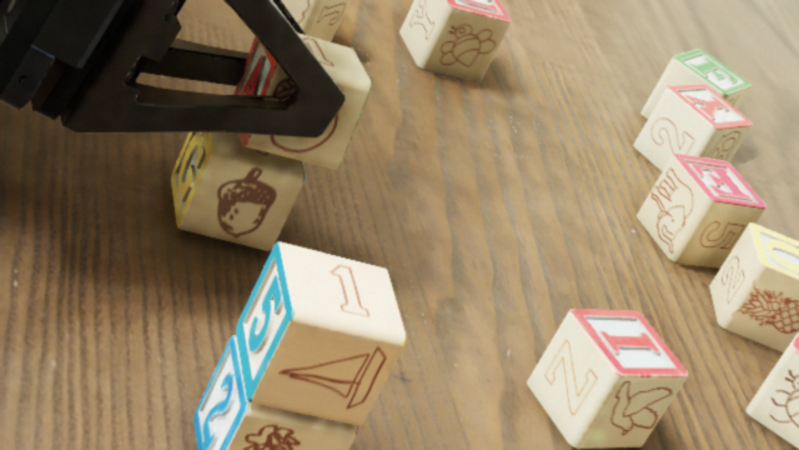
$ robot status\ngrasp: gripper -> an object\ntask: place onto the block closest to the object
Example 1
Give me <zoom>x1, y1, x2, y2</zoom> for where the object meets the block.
<zoom>160, 30, 390, 260</zoom>
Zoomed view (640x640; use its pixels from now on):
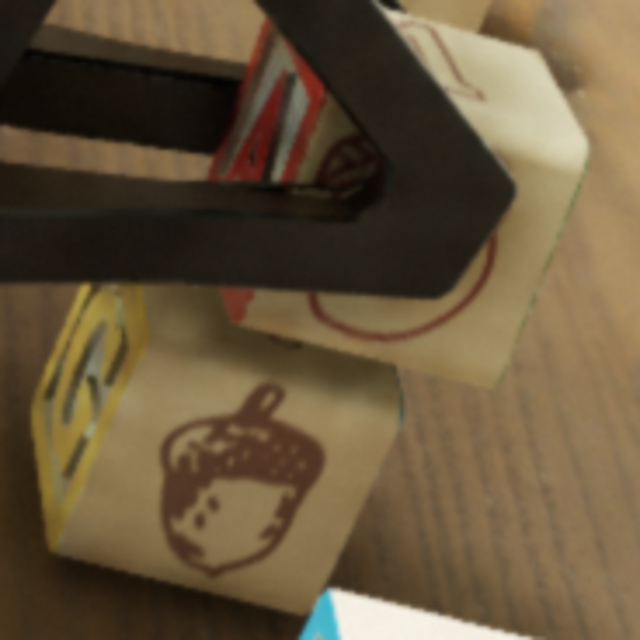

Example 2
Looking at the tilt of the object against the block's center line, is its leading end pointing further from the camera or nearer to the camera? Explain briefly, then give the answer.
If it were straight, the object would be seen about 62° from end-on
It's seen about 69° from end-on
Its back end leans 69 - 62 = 7° further from the camera, so its leading end points nearer to the camera
Answer: Nearer

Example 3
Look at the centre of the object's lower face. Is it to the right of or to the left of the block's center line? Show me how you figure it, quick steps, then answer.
Leading end at (341, 306), block at (263, 300)
Gap along the axis ≈ 4.1 mm
Pushed straight on, it lands at (327, 336)
Its miss has a component of 73.7 px to the right
Scale that way ≈ 9.18 px/mm
Offset = 73.7 / 9.18 = 8.0 mm
Answer: Right

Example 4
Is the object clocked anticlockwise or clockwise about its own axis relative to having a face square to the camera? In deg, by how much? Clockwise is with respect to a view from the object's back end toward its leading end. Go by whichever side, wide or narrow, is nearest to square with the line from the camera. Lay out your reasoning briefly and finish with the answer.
Across its leading end, its midline runs from (211, 272) to (469, 338)
Square to the camera, that would run from (211, 255) to (471, 356)
So it's rolled about 18° anticlockwise
Answer: Anticlockwise, 18 degrees

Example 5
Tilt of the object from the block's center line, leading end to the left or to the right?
Right

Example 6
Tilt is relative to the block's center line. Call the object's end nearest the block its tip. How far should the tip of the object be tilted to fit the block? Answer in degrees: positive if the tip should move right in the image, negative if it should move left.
-3°

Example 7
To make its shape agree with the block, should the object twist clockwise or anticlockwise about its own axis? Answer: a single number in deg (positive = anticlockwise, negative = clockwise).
0

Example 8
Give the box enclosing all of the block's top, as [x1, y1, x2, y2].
[119, 194, 410, 409]

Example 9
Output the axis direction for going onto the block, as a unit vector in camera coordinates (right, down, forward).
[-0.40, 0.78, 0.48]

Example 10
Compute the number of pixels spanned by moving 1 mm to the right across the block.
9.2

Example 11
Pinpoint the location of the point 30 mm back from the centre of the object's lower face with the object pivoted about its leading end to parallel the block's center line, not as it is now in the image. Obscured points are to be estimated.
(446, 78)
